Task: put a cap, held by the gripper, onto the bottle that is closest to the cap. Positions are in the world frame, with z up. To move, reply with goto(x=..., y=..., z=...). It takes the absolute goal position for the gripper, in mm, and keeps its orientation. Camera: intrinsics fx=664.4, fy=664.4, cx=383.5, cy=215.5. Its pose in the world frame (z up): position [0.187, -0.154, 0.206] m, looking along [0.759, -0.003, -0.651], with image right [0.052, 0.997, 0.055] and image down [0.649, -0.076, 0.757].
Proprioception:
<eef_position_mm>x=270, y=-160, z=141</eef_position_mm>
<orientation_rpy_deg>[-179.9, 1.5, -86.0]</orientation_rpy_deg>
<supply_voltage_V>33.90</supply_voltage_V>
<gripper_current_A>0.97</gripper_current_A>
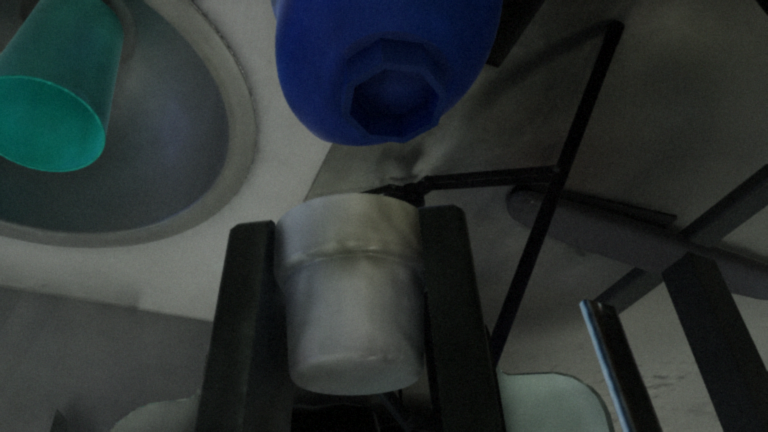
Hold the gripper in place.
goto(x=270, y=-160, z=141)

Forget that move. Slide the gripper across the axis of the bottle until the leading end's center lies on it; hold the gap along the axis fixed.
goto(x=268, y=-152, z=141)
